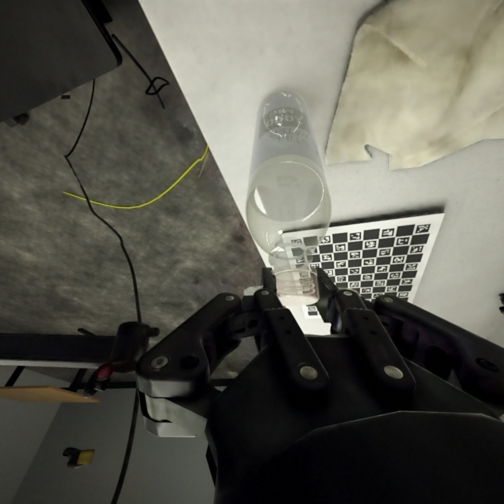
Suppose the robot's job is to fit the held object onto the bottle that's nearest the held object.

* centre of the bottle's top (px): (290, 260)
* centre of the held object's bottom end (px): (293, 272)
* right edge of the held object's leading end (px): (316, 271)
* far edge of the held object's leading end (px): (293, 279)
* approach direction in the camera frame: [0.06, -0.75, 0.66]
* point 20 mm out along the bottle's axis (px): (291, 284)
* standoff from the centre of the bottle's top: 0.0111 m
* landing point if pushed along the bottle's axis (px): (292, 260)
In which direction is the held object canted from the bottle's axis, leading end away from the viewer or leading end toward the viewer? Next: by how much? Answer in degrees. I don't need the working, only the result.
toward, 17.3°
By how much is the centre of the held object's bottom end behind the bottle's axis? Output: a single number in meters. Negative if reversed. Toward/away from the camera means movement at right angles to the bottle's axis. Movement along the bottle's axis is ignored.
-0.0006
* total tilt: 17.3°
